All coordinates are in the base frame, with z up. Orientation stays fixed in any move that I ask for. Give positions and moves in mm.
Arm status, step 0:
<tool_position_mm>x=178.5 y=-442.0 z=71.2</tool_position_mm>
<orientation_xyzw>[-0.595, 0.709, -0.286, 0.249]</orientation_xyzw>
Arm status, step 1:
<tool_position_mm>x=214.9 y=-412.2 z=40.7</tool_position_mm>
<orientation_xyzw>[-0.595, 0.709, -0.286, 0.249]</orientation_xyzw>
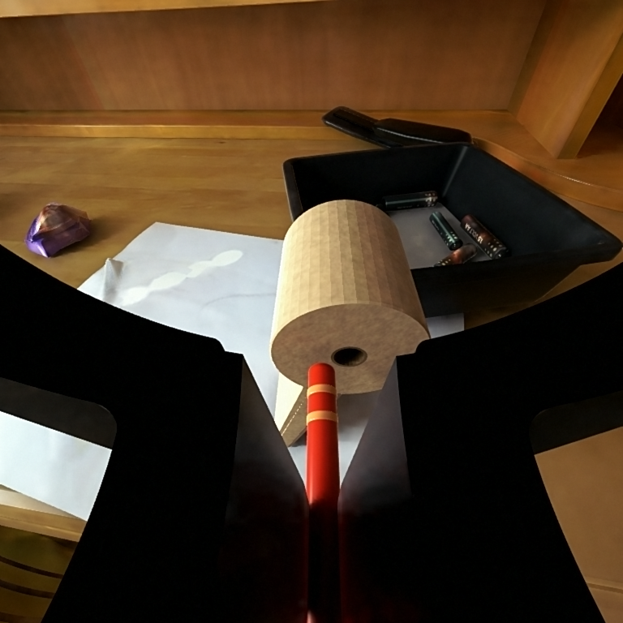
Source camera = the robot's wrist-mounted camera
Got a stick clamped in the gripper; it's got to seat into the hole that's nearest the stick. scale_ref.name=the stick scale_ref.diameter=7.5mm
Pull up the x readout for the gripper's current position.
214.9
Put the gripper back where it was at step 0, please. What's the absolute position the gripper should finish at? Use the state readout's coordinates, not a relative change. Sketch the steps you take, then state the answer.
Now at x=214.9 y=-412.2 z=40.7
Move by x=-36.4 y=-29.8 z=30.5
x: 214.9 - 36.4 = 178.5
y: -412.2 - 29.8 = -442.0
z: 40.7 + 30.5 = 71.2
Answer: x=178.5 y=-442.0 z=71.2
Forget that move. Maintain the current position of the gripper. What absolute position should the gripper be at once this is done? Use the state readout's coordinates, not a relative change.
x=214.9 y=-412.2 z=40.7
